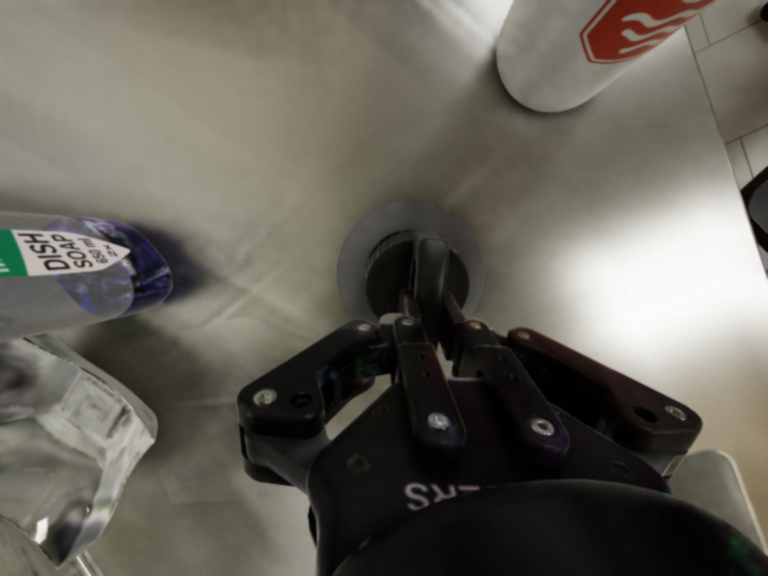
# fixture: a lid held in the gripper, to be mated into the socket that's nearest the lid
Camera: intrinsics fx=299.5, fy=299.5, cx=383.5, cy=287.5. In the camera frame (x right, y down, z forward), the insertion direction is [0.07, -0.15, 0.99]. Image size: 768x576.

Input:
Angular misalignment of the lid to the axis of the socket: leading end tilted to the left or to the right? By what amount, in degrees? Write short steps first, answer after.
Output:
Leading end at (413, 277)
50 mm back along its center line: (423, 311)
If it were straight, that would be at (416, 288)
The difference has a component of 8.0 px to the right
At about 1.81 px/mm, that's 8.0 / 1.81 = 4.4 mm
Its rear end leans asin(4.4 / 50) = 5° that way, so its leading end points to the left
Answer: left, 5°
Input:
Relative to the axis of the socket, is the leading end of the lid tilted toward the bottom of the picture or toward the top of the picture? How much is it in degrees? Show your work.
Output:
Leading end at (413, 277)
50 mm back along its center line: (423, 311)
If it were straight, that would be at (416, 288)
The difference has a component of 22.8 px toward the bottom of the picture
At about 1.77 px/mm, that's 22.8 / 1.77 = 12.9 mm
Its rear end leans asin(12.9 / 50) = 15° that way, so its leading end points toward the top of the picture
Answer: up, 15°
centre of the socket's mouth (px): (409, 276)
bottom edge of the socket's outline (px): (408, 321)
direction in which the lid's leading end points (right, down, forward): [-0.02, -0.40, 0.91]
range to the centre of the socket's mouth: 22.8 cm
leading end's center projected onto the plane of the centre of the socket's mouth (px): (413, 275)
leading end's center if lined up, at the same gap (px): (409, 278)
